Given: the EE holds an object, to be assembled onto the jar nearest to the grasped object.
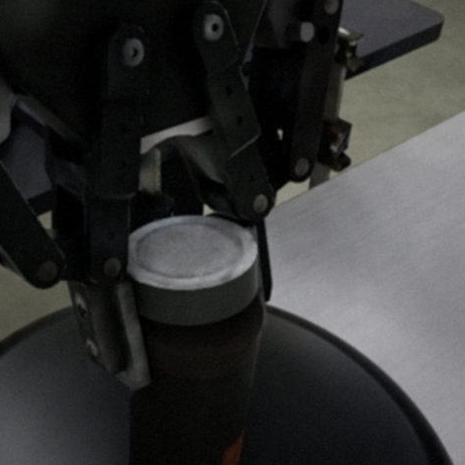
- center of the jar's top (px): (197, 308)
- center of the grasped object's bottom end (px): (189, 285)
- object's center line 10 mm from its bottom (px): (188, 257)
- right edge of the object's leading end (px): (257, 284)
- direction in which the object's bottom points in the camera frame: [0.07, 0.83, 0.56]
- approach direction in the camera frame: [-0.03, 0.74, 0.67]
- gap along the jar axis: 7 mm
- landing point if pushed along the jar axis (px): (188, 301)
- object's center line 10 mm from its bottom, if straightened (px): (192, 260)
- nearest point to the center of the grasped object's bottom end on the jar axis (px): (199, 292)
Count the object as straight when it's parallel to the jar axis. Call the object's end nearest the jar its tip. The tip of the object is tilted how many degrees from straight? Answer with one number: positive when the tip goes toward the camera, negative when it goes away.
+8°
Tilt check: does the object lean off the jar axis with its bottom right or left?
right
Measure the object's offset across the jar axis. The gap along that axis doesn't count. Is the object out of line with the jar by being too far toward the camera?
No
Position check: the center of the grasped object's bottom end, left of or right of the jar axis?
left
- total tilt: 10°
